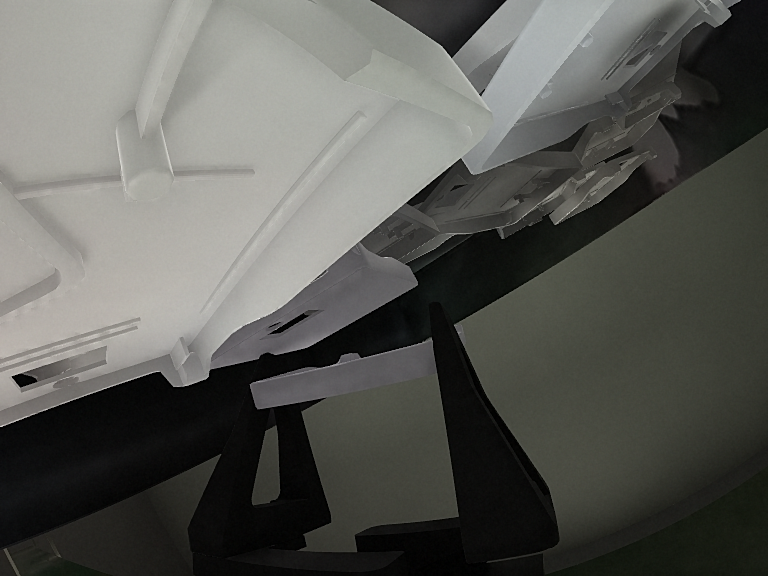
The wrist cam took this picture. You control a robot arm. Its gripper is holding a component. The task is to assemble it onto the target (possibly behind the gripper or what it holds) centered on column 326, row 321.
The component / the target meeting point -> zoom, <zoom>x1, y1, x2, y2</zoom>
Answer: <zoom>90, 40, 550, 500</zoom>
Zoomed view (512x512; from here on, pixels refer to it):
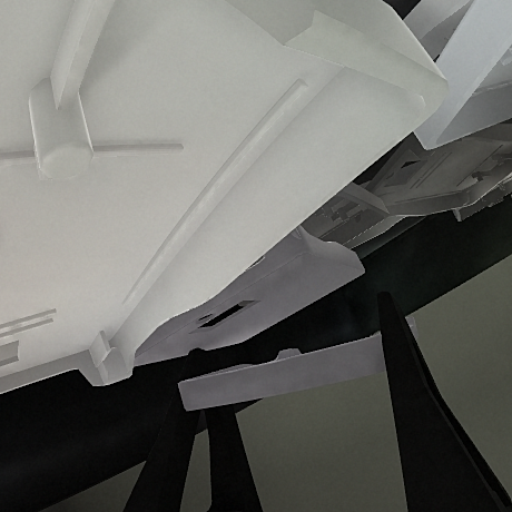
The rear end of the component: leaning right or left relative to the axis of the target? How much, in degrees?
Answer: Left, 13°
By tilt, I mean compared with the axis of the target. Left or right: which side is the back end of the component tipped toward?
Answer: Left
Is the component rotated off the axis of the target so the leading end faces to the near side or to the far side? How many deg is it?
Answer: Near side, 4°
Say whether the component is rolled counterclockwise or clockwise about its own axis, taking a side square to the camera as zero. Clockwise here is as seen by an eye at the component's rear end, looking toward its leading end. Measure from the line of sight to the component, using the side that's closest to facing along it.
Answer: Counterclockwise
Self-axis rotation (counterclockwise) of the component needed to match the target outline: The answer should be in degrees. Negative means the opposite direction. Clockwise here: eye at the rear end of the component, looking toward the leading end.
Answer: -3
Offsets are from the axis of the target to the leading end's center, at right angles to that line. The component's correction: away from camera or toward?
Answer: Toward the camera.
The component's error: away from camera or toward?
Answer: Away from the camera.
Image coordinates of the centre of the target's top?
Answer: [262, 313]
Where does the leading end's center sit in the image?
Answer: [314, 344]
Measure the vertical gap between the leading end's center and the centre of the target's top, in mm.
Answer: 17.4 mm
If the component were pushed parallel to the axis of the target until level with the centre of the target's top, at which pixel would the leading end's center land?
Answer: [293, 303]
